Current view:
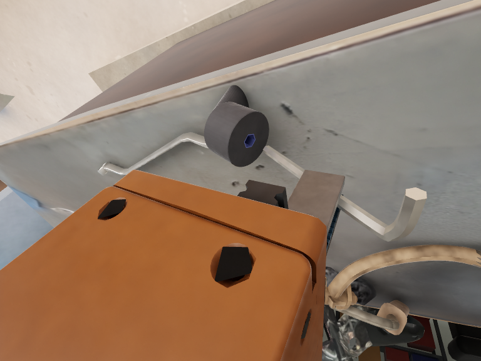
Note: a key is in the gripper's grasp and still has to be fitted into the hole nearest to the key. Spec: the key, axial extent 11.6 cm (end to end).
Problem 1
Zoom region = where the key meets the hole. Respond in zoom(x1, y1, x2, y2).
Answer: zoom(220, 100, 320, 200)
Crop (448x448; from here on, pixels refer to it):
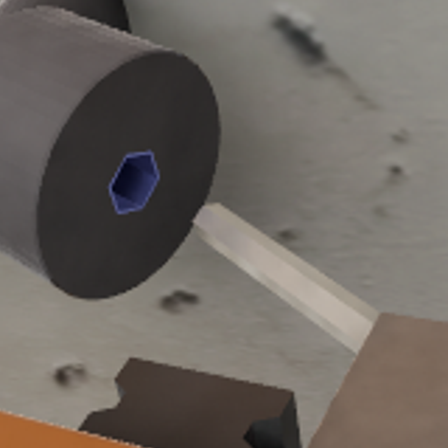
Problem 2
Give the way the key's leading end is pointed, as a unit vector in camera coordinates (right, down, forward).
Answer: [-0.46, -0.48, 0.74]
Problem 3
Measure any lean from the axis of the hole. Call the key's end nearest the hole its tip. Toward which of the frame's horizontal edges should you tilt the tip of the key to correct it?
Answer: Toward the bottom edge
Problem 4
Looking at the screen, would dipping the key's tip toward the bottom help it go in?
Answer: Yes
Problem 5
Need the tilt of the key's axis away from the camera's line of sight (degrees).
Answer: 42°
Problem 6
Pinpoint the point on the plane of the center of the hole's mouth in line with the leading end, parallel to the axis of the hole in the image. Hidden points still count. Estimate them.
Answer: [158, 195]
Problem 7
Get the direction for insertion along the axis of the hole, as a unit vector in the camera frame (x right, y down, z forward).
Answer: [-0.67, -0.45, 0.58]
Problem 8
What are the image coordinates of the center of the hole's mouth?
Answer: [134, 182]
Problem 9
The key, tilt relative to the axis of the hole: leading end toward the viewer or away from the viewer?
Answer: away
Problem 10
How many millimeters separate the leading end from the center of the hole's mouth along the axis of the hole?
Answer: 13.2 mm
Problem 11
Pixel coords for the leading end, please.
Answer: [208, 219]
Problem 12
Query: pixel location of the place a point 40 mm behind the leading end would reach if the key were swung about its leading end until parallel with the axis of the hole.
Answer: [387, 309]
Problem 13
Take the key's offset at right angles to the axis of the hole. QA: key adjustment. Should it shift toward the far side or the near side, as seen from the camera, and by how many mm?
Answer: Near side, 8.5 mm
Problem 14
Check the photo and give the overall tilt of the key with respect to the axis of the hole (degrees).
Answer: 15°
